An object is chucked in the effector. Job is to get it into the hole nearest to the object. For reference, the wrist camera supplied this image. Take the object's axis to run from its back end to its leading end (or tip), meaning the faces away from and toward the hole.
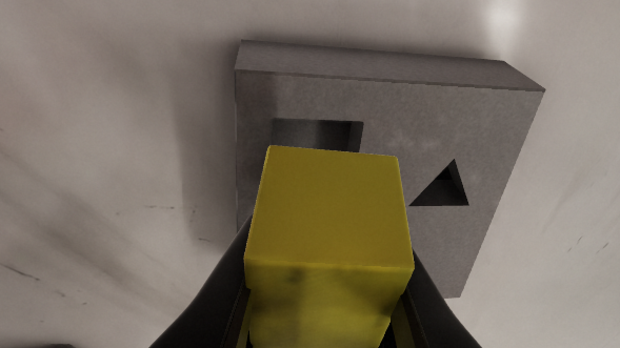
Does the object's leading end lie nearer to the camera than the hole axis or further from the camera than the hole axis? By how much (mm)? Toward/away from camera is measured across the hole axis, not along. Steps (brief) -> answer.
Leading end at (323, 225), hole at (311, 191)
Gap along the axis ≈ 31.4 mm
Pushed straight in, it lands at (313, 161)
Its miss has a component of 29.4 px nearer to the camera
Scale that way ≈ 2.28 px/mm
Offset = 29.4 / 2.28 = 12.9 mm
Answer: nearer, 12.9 mm
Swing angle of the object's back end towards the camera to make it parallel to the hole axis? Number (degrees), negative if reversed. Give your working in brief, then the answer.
If it were straight, the object would be seen about 44° from end-on
It's seen about 54° from end-on
Its back end leans 54 - 44 = 10° further from the camera, so its leading end points nearer to the camera
Answer: 10
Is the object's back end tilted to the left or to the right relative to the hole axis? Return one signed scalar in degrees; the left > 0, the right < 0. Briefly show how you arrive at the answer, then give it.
Leading end at (323, 225)
20 mm back along its center line: (319, 295)
If it were straight, that would be at (332, 286)
The difference has a component of 13.9 px to the left
At about 4.33 px/mm, that's 13.9 / 4.33 = 3.2 mm
Its back end leans asin(3.2 / 20) = 9° that way, so its leading end points to the right
Answer: 9
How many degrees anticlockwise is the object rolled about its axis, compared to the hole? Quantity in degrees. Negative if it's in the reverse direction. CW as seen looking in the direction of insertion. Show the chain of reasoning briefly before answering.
Across its leading end, its midline runs from (268, 221) to (376, 228)
Matched to the hole, that would run from (268, 221) to (375, 229)
So it's rolled about 1° anticlockwise
Answer: 1
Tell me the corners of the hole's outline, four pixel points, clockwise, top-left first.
(270, 117), (364, 121), (342, 248), (265, 250)
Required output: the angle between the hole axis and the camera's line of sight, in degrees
39 degrees
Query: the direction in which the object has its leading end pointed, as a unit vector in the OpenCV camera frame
[-0.02, -0.65, 0.76]
